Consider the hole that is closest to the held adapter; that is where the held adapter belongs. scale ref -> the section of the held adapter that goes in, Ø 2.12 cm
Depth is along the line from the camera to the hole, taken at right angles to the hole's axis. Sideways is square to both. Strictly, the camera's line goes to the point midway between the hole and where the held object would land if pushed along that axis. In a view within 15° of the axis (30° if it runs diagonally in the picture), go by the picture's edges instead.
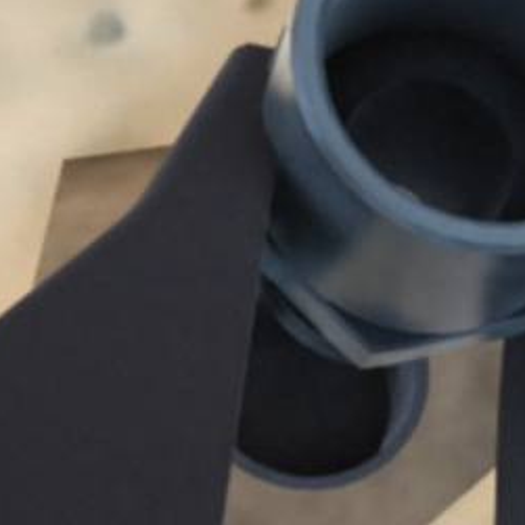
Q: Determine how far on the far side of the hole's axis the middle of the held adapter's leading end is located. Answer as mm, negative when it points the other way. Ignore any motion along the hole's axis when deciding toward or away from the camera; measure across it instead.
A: 1.8
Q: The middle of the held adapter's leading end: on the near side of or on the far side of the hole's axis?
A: Far side
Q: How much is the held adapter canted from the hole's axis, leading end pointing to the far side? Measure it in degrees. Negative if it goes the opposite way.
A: 1
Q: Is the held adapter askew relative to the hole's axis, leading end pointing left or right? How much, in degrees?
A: 1 deg left
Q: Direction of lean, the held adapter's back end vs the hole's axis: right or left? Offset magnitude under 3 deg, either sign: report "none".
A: none
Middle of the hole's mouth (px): (310, 368)
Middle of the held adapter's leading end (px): (369, 251)
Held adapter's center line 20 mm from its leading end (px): (418, 174)
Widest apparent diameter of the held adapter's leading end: 240 px
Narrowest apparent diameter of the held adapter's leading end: 225 px
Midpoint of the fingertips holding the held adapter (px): (402, 136)
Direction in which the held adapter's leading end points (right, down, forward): [-0.26, 0.34, 0.90]
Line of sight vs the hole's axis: 16 deg
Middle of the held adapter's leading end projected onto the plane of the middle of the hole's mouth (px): (314, 351)
